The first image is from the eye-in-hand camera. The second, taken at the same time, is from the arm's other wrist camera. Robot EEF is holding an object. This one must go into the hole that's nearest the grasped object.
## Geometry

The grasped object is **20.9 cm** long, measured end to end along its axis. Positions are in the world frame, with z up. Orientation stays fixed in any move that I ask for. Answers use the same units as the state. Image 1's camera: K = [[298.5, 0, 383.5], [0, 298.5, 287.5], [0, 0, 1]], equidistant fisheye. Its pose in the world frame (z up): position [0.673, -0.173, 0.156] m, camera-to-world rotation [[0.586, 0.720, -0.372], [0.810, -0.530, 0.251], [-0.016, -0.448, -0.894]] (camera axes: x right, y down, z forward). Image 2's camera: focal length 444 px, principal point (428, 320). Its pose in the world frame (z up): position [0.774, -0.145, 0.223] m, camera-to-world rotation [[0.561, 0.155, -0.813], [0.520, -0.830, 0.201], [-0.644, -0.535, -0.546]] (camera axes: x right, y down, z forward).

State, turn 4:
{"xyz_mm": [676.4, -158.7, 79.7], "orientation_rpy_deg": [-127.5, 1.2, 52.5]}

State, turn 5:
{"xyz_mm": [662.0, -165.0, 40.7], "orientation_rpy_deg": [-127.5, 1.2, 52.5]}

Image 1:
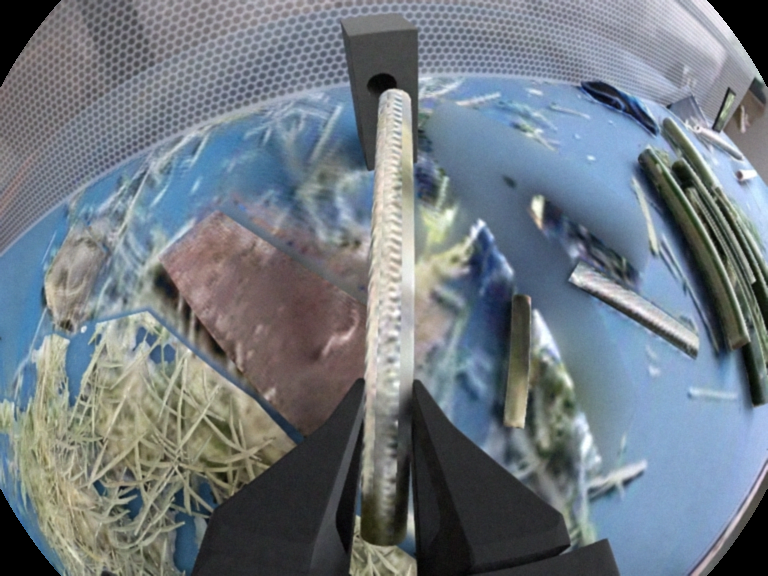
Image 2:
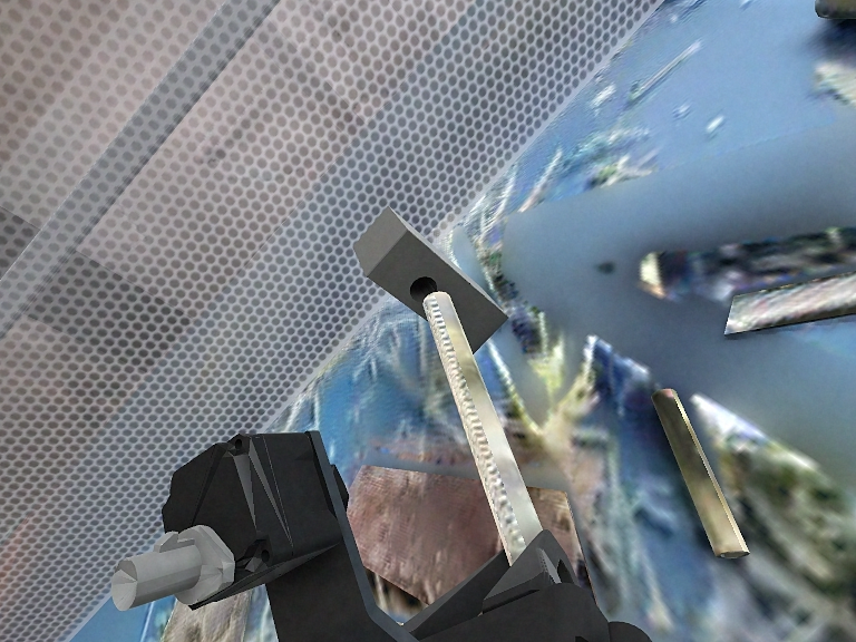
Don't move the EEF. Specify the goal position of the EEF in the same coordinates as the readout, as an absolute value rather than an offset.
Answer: [662.0, -165.0, 40.7]
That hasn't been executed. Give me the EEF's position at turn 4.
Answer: [676.4, -158.7, 79.7]
